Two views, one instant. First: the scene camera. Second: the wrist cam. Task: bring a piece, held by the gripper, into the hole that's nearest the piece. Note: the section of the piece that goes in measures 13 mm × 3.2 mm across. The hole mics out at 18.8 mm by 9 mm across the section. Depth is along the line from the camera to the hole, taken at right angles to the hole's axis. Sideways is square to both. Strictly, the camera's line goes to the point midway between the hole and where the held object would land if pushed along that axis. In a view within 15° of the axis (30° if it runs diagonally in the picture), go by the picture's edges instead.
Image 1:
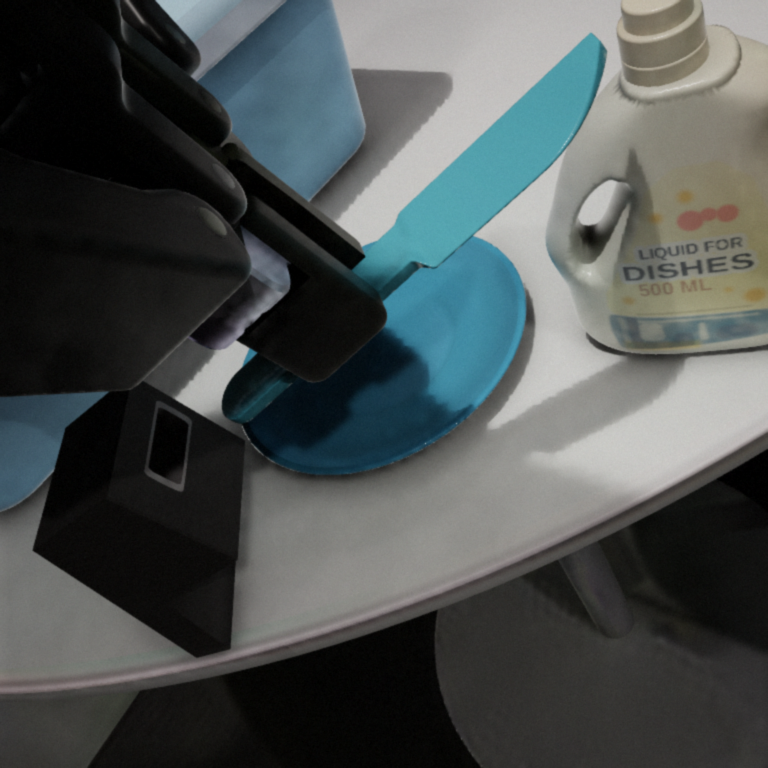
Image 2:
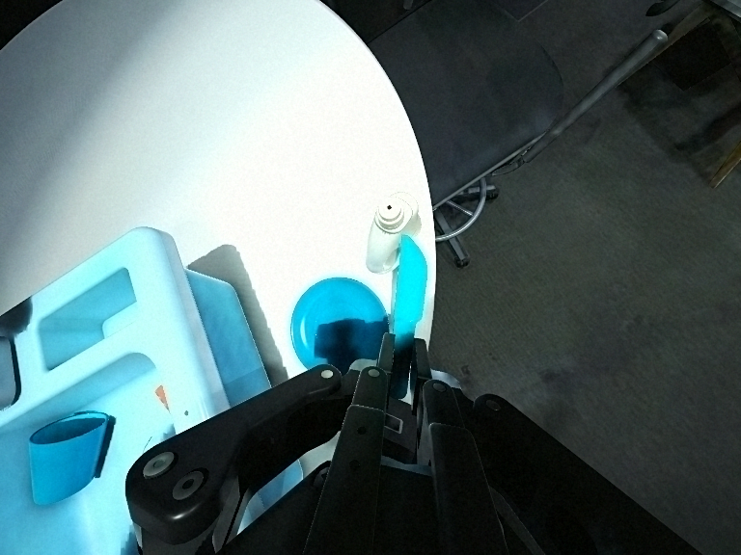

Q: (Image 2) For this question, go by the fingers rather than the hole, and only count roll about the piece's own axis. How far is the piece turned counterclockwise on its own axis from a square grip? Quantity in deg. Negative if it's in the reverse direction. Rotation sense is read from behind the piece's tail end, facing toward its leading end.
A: -1
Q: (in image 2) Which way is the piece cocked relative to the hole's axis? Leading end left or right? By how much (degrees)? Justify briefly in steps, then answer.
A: Leading end at [396, 397]
50 mm back along its center line: [404, 327]
If it were straight, that would be at [418, 330]
The difference has a component of 14.4 px left
At about 1.74 px/mm, that's 14.4 / 1.74 = 8.3 mm
Its tail end leans asin(8.3 / 50) = 10° that way, so its leading end points right
=> right, 10 degrees
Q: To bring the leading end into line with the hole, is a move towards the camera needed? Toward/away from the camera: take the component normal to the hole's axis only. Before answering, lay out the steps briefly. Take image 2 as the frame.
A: Image 2: leading end at [396, 397], hole at [386, 420]
Image 1: leading end at [226, 412], hole at [169, 445]
Let g be the gap along the axis, d the offset away from image 2's camera, and s the offset to the right in image 2
s ≈ 1.4 mm
In image 2 it looks 13.7 mm out along the axis: 0.69 g + 0.72 d = 13.7
In image 1 it looks 1.5 mm across the axis (down is positive): 0.87 d + 0.49 s = 1.5
Solving: g = 18.9 mm, d = 0.9 mm
=> yes
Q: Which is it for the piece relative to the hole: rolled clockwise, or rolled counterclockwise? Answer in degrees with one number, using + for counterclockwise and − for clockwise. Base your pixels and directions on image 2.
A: 5
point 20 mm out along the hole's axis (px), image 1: [227, 402]
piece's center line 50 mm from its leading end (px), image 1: [391, 259]
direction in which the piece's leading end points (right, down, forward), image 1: [-0.72, 0.61, 0.32]
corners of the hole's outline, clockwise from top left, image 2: [374, 409], [400, 420], [398, 431], [371, 419]
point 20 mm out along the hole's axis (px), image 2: [394, 396]
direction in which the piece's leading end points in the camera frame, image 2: [-0.07, 0.97, 0.24]
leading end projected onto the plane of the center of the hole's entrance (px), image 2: [388, 420]
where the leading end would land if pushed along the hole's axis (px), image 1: [171, 451]
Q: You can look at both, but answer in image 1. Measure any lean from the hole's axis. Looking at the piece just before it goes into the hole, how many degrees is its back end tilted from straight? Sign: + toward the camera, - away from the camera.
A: -8°
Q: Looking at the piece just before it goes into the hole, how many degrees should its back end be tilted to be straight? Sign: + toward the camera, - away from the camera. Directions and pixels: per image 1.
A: +8°
